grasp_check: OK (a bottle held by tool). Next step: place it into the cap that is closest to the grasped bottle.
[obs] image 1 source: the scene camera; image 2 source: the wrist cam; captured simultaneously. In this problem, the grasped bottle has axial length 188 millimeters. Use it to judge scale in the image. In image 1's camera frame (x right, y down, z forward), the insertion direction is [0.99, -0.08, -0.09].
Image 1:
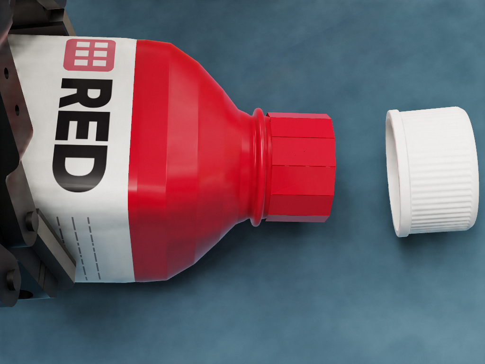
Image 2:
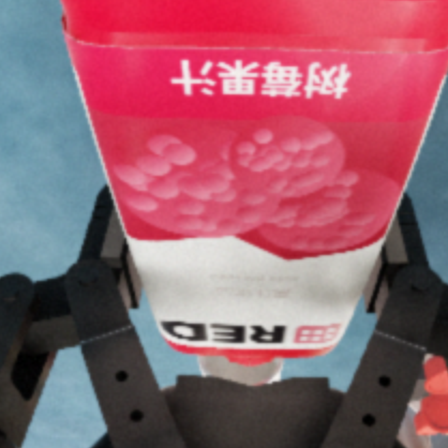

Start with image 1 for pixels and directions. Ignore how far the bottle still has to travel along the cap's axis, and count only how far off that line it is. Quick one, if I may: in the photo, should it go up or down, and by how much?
Down, 3.4 mm
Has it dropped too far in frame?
No
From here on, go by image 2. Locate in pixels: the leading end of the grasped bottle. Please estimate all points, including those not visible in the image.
[250, 328]
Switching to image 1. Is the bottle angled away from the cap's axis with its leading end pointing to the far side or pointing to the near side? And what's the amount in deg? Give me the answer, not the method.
far side, 9 degrees
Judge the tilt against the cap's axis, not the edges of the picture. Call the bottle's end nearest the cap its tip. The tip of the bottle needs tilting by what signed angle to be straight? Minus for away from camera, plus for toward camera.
+9°
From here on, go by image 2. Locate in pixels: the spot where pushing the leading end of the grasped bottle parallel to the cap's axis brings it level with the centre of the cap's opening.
[249, 352]
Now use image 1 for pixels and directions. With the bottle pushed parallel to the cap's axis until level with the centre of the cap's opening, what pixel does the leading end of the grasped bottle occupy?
[390, 162]
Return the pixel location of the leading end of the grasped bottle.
[325, 168]
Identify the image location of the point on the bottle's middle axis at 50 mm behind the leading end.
[163, 164]
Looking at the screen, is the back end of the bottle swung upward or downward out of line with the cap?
upward
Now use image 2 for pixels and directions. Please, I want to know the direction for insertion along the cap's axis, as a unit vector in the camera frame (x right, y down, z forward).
[0.00, 0.77, 0.63]
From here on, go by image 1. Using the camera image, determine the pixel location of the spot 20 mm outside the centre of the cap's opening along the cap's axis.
[326, 179]
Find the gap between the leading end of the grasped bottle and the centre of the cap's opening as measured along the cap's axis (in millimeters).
20.0 mm
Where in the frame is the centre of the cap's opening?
[392, 174]
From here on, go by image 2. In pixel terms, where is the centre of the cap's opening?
[240, 352]
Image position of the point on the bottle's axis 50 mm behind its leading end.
[252, 275]
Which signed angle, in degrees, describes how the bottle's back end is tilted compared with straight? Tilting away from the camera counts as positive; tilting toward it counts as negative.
-11°
